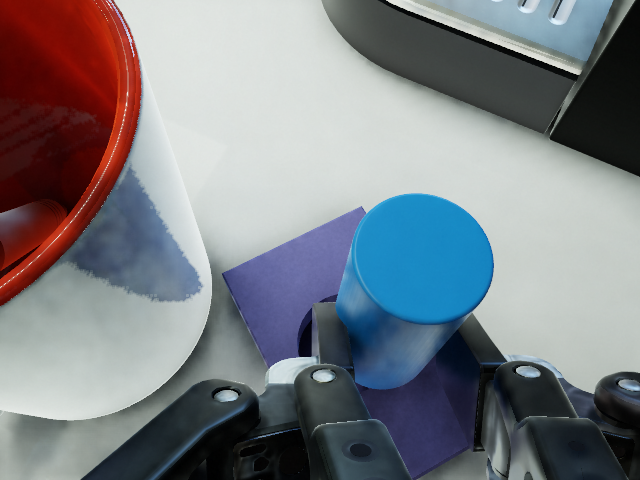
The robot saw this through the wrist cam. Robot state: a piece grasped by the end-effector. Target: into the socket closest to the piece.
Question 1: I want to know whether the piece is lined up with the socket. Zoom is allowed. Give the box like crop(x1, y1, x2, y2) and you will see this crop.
crop(240, 210, 510, 480)
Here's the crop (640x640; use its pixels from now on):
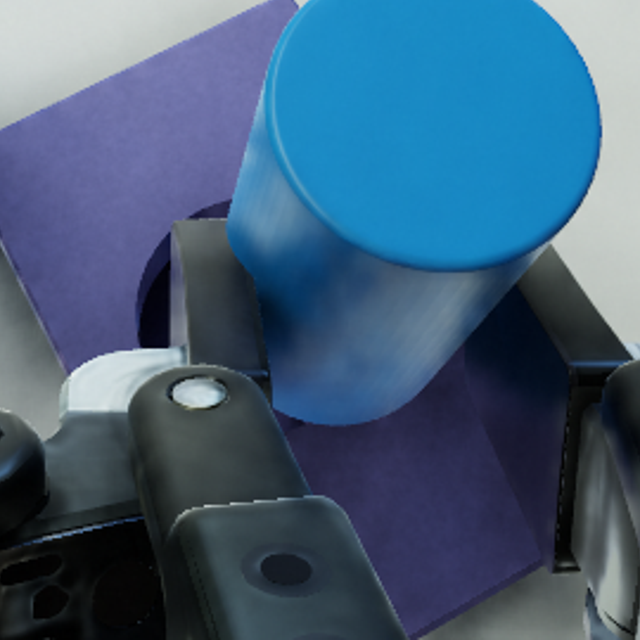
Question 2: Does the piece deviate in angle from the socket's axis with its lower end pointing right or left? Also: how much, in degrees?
Left, 3.5°
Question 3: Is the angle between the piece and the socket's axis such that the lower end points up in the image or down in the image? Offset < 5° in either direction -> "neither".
neither
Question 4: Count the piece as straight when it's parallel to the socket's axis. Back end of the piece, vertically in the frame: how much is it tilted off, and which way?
2.6°, up
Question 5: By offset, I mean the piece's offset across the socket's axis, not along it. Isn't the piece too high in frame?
No
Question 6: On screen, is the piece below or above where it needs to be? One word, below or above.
below
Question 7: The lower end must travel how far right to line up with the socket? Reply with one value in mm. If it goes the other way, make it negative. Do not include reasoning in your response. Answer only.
-9
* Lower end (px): (329, 305)
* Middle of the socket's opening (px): (255, 312)
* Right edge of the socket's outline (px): (375, 312)
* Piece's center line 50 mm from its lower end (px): (411, 147)
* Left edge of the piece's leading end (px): (208, 302)
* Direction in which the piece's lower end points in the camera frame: [-0.07, 0.43, 0.90]
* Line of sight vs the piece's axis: 18.9°
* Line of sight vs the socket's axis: 14.0°
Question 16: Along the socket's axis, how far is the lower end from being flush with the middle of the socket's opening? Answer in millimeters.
Hard to tell from nearly end-on: roughly 0 to 20 mm. A side view would settle it.
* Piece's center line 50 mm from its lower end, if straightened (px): (379, 170)
